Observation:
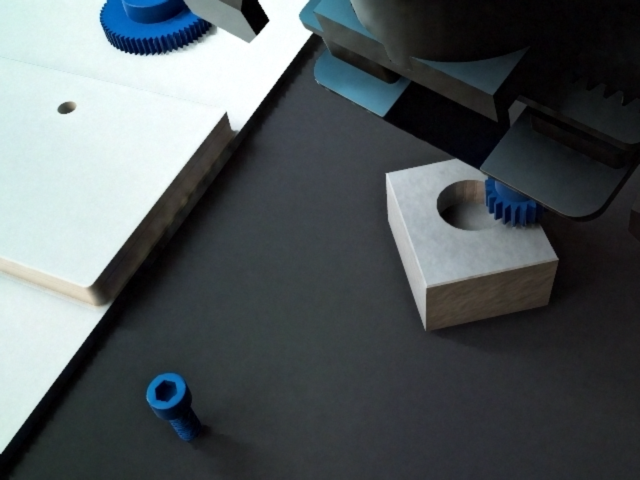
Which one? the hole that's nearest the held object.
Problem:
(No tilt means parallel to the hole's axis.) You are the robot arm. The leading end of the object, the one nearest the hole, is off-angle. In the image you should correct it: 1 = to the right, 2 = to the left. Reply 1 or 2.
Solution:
2
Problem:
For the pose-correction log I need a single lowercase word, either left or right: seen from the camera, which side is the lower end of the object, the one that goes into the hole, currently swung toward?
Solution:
right
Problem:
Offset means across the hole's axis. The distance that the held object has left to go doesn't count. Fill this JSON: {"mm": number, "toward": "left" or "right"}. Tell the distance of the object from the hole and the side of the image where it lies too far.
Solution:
{"mm": 15.9, "toward": "right"}
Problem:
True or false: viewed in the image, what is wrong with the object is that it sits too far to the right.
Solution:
True
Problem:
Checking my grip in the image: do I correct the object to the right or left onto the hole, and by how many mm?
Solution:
Left, 15.9 mm
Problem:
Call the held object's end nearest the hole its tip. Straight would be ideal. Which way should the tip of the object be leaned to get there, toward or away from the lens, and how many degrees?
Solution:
Toward the lens, 9°
